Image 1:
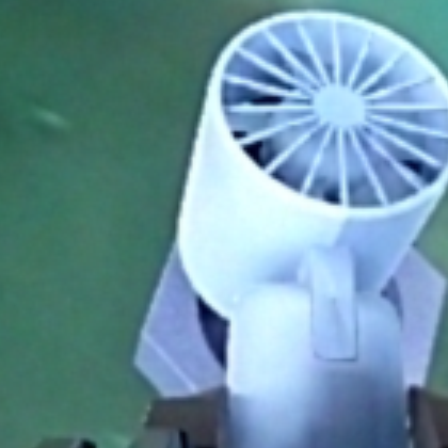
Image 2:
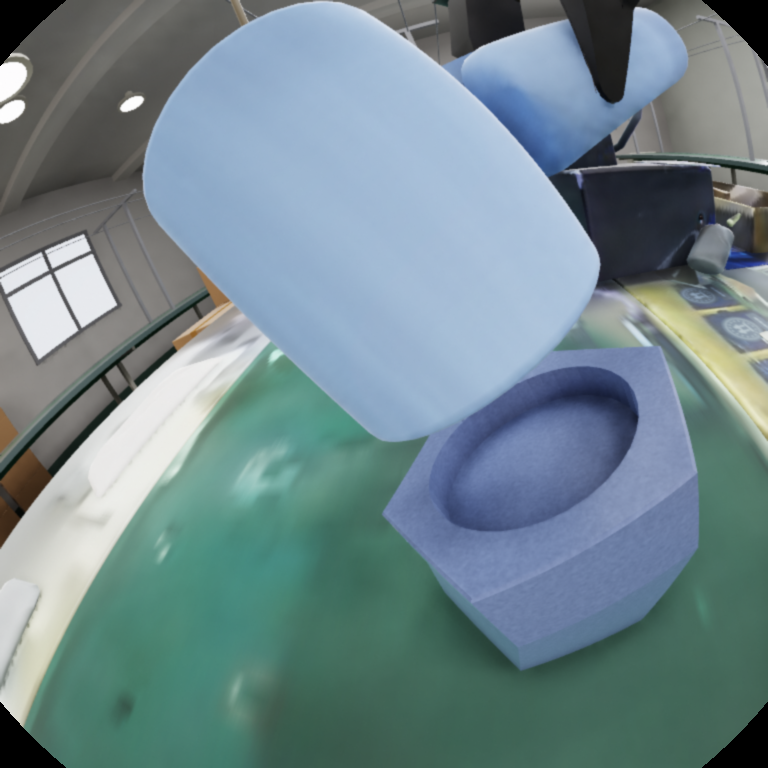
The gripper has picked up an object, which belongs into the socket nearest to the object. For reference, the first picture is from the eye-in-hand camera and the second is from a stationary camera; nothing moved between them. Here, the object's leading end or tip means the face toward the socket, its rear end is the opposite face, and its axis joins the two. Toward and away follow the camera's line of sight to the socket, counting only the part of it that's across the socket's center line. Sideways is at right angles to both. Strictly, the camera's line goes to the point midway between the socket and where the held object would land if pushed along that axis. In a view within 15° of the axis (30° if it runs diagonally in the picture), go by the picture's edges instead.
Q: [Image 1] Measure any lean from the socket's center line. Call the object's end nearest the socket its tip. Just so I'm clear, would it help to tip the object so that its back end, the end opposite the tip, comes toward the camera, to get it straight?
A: Yes
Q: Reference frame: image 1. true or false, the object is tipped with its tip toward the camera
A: true
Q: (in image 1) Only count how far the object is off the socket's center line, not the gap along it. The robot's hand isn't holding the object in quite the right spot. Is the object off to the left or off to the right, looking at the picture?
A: It's off to the left.
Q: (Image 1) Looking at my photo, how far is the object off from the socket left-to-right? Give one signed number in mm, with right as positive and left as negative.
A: -11.1 mm
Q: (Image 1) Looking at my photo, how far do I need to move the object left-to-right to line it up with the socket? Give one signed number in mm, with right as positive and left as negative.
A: +11.1 mm
